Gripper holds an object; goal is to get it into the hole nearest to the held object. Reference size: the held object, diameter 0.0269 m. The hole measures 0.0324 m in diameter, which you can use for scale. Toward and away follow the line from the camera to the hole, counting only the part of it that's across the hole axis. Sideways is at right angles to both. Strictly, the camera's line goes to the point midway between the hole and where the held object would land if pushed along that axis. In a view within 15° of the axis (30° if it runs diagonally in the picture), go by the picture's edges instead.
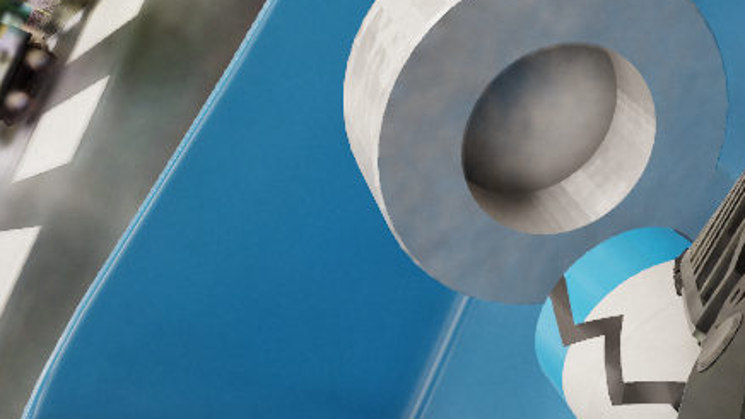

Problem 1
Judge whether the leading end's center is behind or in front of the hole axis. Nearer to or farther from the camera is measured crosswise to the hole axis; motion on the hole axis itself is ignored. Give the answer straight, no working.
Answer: behind
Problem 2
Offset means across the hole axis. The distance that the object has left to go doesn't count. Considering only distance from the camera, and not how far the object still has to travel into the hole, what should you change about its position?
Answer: Move it closer to the camera
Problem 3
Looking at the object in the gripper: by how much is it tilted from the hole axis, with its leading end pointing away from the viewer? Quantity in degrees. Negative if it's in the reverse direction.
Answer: -9
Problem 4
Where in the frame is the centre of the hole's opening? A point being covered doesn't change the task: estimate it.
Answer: [561, 141]
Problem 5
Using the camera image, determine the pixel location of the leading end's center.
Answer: [623, 310]
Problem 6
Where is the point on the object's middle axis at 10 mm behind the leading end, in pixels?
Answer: [662, 356]
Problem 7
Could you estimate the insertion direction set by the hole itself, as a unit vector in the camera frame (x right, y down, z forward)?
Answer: [-0.33, -0.40, 0.86]
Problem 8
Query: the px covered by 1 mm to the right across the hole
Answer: 6.4
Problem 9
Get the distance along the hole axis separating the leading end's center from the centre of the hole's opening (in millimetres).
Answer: 31
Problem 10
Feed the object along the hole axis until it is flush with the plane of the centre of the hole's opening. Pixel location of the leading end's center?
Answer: [544, 210]
